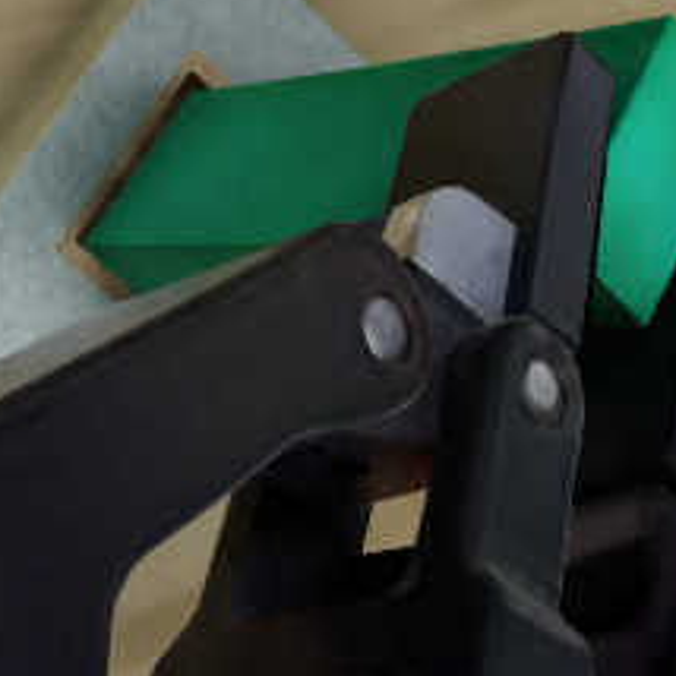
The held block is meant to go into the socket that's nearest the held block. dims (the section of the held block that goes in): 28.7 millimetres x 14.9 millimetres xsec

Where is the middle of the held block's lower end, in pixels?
(173, 199)
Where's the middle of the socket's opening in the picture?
(175, 190)
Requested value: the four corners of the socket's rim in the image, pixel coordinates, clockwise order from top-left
(191, 68), (270, 142), (160, 313), (74, 239)
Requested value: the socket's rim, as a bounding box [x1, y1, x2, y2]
[74, 68, 270, 313]
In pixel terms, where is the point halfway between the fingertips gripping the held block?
(581, 155)
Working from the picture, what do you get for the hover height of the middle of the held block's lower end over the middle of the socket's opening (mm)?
1 mm
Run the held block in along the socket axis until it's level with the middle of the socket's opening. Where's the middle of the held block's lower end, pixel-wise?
(169, 199)
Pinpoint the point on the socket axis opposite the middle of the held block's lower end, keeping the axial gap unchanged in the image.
(179, 190)
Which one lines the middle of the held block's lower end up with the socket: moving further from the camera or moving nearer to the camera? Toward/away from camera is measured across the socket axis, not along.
further
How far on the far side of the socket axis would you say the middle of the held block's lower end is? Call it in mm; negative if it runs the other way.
-1
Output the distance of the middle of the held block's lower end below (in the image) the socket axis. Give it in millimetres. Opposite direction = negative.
1
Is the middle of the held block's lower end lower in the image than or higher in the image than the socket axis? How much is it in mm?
lower, 1 mm
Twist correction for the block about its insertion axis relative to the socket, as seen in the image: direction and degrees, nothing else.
counterclockwise 2°
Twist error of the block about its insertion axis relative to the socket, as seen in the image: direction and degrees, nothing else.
clockwise 2°
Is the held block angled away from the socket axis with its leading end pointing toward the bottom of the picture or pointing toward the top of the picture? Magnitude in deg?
down, 1°
